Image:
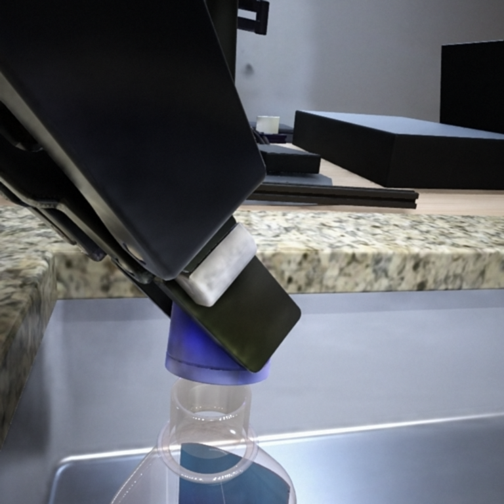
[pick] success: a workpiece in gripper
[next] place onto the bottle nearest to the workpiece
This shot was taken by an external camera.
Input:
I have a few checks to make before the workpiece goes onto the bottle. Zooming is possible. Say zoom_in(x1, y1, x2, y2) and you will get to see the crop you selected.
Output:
zoom_in(130, 324, 310, 504)
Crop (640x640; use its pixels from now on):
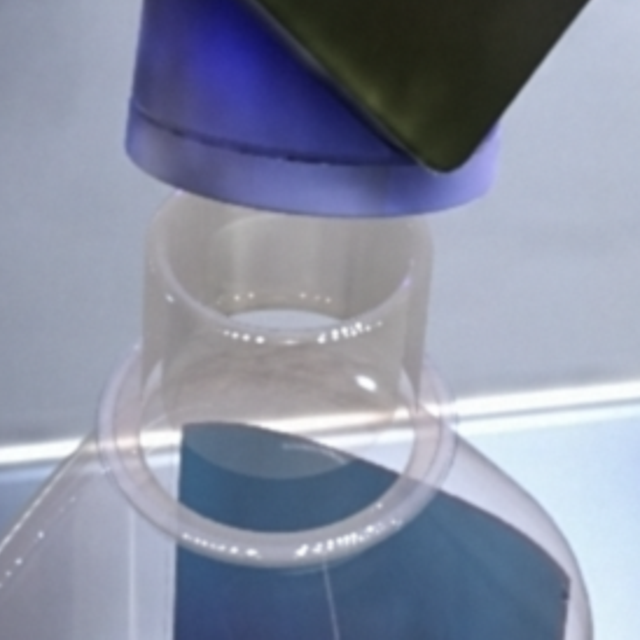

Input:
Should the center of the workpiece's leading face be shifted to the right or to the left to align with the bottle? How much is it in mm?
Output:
Left, 1.3 mm

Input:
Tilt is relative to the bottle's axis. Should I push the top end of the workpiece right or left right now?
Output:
Left

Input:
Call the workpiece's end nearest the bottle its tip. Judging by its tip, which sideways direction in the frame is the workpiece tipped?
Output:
Left

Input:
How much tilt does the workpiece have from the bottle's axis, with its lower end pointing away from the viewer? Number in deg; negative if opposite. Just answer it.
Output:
-20

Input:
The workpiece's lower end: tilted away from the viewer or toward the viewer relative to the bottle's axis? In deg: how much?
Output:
Toward, 20°

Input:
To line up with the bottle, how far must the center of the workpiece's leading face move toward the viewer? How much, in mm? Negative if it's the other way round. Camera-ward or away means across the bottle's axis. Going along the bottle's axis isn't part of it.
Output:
-4.0

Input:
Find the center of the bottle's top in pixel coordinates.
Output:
[290, 241]

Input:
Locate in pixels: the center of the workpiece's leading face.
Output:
[311, 159]

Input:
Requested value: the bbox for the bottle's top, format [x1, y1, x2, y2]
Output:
[145, 154, 432, 343]

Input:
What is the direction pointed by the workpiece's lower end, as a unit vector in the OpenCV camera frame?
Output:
[-0.11, 0.99, 0.01]

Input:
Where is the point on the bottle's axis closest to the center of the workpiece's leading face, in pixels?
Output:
[297, 130]

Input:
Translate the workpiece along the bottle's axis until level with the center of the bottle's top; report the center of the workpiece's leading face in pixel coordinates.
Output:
[303, 272]
